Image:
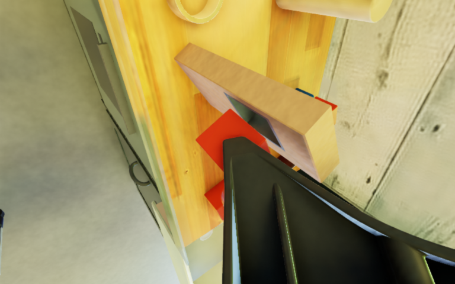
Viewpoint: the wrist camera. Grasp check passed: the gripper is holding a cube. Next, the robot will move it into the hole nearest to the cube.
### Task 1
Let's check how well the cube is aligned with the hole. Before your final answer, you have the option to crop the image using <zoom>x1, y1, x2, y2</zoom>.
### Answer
<zoom>190, 30, 340, 180</zoom>
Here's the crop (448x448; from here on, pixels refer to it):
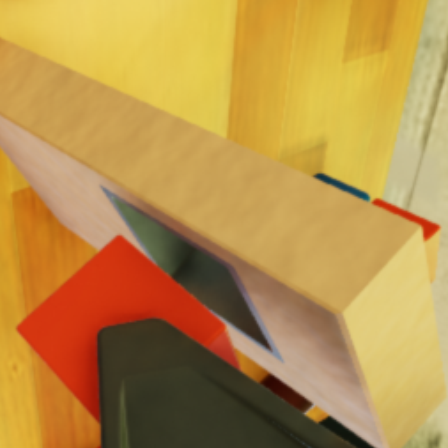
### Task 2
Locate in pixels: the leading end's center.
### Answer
(186, 311)
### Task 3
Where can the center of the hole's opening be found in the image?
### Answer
(192, 274)
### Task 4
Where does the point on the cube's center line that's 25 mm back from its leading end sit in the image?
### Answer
(94, 394)
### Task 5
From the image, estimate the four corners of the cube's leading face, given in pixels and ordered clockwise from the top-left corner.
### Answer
(119, 231), (227, 325), (250, 387), (155, 301)
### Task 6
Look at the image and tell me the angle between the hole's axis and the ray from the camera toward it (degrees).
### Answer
77.6°
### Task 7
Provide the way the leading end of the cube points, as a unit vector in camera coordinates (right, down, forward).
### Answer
[0.74, -0.67, 0.08]
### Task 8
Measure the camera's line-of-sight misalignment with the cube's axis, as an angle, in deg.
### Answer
79.5°
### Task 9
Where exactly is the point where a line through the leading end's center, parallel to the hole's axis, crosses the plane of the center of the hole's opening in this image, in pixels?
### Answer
(213, 282)
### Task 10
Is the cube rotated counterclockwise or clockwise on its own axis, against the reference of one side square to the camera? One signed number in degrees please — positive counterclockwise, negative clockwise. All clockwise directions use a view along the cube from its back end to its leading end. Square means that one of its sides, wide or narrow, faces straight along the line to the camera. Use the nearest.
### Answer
29.2
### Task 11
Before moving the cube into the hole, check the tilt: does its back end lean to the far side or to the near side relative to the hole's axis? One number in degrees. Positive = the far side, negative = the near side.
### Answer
-0.6
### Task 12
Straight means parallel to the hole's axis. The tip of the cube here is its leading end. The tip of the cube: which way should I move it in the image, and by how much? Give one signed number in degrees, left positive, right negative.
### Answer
4.6°
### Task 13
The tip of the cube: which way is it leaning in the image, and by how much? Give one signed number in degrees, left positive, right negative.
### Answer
-4.6°
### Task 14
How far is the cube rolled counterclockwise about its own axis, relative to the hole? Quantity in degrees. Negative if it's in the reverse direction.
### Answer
-8.5
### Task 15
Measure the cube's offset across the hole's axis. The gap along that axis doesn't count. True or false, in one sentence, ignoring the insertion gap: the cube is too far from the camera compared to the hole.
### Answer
False, it is not too far from the camera.
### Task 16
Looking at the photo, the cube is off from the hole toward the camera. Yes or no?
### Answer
Yes
